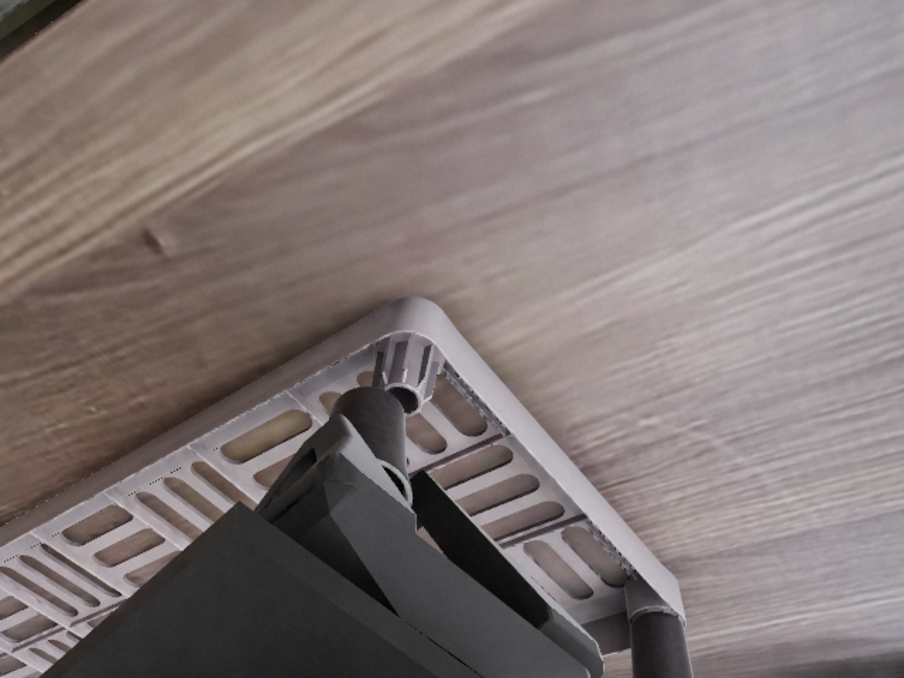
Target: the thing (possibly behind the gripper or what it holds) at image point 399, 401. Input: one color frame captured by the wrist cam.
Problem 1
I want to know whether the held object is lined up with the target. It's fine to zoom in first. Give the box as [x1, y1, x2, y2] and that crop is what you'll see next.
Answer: [310, 340, 460, 490]
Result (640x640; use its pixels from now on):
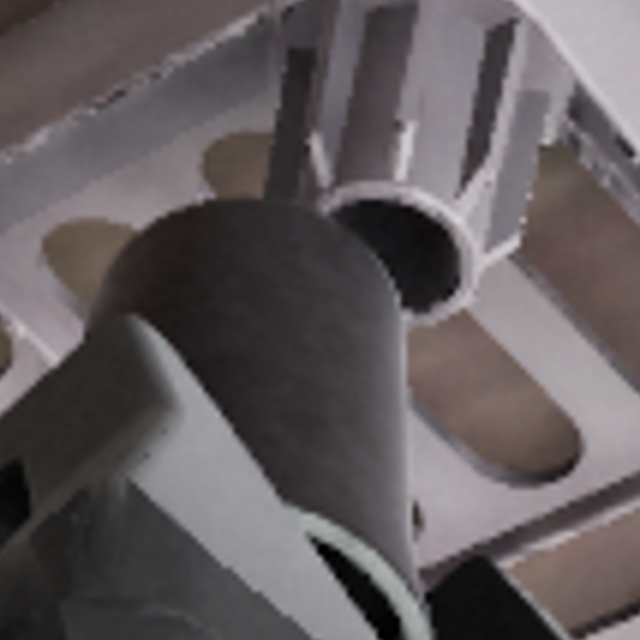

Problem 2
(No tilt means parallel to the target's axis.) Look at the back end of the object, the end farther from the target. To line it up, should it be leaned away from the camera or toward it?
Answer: Away

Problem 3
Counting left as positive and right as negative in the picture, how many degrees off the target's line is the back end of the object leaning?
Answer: -5°

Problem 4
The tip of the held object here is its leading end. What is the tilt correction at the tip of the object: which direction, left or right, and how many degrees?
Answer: Right, 5°

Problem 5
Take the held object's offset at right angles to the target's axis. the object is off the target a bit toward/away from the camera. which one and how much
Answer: away, 4.2 mm

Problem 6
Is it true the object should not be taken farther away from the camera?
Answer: Yes
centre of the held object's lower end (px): (249, 321)
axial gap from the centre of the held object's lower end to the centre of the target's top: 4.9 mm
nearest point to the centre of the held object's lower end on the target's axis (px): (373, 308)
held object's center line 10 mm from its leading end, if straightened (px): (223, 421)
